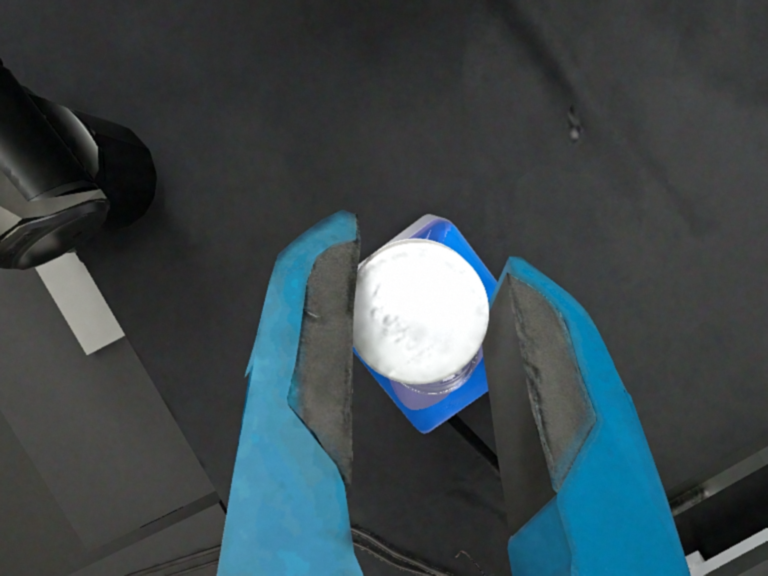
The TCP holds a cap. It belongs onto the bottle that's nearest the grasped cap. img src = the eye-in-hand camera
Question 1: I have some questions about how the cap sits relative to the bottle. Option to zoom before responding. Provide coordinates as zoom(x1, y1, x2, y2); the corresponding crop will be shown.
zoom(220, 190, 590, 560)
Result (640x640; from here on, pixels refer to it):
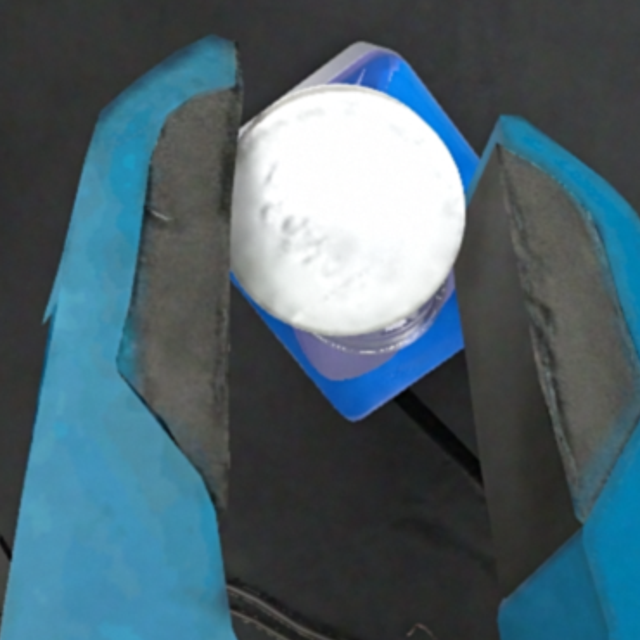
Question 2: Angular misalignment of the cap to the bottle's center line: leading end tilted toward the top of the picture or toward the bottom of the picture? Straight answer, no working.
Down
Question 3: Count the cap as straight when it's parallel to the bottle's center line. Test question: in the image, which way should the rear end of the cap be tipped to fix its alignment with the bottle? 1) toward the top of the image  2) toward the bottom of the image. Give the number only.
2
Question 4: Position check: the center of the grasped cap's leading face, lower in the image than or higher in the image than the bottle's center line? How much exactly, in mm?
Higher, 20 mm
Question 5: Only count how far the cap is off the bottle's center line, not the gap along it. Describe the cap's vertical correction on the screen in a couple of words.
Move it down
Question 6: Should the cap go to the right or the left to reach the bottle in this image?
The right
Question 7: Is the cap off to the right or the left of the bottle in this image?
The left
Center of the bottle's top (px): (364, 278)
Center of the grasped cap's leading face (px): (336, 197)
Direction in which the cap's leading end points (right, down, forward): [0.03, -0.10, 0.99]
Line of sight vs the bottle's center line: 14 deg
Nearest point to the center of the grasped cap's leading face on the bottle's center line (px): (369, 306)
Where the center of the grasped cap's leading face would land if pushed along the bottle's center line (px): (335, 180)
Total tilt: 2 deg
